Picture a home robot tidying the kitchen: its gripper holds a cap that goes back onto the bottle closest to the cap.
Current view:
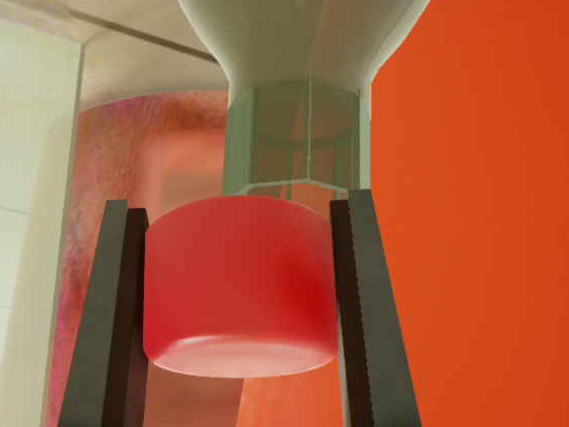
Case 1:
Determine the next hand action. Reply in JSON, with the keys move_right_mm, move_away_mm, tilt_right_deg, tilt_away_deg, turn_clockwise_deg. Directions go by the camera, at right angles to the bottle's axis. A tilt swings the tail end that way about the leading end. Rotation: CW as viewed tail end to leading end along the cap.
{"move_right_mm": 9.6, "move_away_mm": 4.9, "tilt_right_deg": -4, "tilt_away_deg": 0, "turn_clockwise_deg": 0}
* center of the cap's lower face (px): [238, 227]
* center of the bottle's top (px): [295, 210]
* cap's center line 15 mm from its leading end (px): [240, 313]
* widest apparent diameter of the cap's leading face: 181 px
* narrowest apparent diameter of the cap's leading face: 67 px
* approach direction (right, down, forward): [0.07, -0.93, 0.37]
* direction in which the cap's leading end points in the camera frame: [0.01, -0.93, 0.37]
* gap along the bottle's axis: 5.7 mm
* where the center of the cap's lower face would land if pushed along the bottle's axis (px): [240, 196]
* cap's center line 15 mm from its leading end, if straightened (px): [234, 313]
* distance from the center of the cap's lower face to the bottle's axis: 10.8 mm
